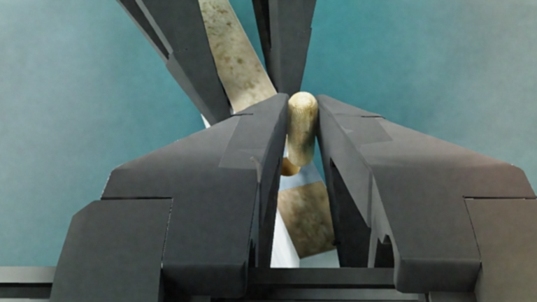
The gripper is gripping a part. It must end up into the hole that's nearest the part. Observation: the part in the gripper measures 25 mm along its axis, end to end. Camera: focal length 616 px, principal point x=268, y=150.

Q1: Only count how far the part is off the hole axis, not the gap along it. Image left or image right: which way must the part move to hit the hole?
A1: Image left

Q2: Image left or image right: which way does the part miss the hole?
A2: Image right

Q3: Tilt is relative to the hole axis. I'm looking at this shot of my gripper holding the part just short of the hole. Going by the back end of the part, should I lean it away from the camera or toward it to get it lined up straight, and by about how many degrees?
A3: Away from the camera, 6°
